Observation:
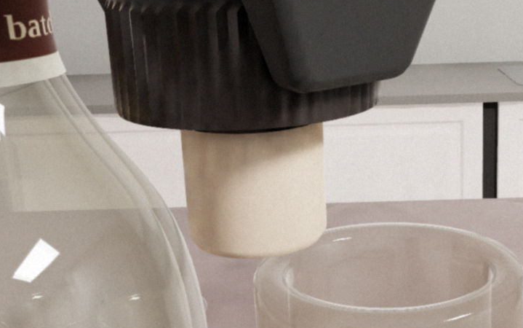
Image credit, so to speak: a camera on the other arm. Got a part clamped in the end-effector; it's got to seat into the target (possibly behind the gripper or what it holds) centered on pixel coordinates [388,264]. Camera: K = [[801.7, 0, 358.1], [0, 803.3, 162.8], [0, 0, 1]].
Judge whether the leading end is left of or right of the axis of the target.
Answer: left
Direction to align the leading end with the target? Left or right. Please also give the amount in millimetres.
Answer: right, 14 mm
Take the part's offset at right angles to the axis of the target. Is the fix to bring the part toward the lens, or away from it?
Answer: Toward the lens, 3 mm.
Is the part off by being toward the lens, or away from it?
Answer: Away from the lens, 3 mm.
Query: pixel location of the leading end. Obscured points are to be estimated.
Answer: (258, 235)
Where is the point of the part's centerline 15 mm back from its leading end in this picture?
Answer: (251, 104)
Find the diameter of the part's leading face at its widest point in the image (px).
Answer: 137 px
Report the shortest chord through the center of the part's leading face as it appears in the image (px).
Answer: 46 px
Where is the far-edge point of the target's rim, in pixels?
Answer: (380, 230)
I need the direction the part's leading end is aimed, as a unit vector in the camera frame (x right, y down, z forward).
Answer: [0.02, 0.97, 0.26]
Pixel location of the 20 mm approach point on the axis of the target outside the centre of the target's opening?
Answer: (384, 85)
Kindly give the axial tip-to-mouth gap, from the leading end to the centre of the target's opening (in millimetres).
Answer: 3 mm
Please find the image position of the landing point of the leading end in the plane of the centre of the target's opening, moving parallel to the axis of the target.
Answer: (260, 261)
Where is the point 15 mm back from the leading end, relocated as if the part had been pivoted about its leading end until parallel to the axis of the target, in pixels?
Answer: (250, 104)
